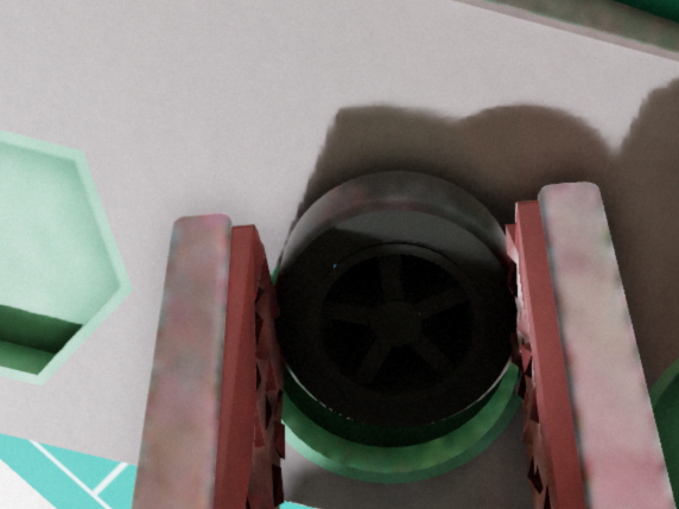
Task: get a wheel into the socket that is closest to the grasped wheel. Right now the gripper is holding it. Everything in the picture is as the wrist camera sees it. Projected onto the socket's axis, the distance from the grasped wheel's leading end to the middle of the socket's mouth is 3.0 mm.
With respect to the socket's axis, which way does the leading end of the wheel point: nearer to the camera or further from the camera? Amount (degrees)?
7° nearer
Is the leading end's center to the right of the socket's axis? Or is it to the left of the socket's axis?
right
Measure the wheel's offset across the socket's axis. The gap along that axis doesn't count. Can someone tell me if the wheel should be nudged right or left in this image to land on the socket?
It should be nudged left.
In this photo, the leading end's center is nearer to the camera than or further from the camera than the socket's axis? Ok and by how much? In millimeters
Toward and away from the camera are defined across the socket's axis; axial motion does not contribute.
9.4 mm nearer
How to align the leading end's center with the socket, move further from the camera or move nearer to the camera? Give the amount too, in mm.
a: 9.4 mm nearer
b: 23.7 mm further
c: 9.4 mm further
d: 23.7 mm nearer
c
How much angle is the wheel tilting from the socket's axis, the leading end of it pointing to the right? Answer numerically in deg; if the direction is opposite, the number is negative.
0
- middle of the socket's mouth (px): (389, 354)
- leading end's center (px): (397, 279)
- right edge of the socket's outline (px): (520, 356)
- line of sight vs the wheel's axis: 23°
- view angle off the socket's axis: 20°
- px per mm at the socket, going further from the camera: 8.5
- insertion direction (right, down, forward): [0.02, -0.31, 0.95]
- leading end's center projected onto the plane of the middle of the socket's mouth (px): (397, 272)
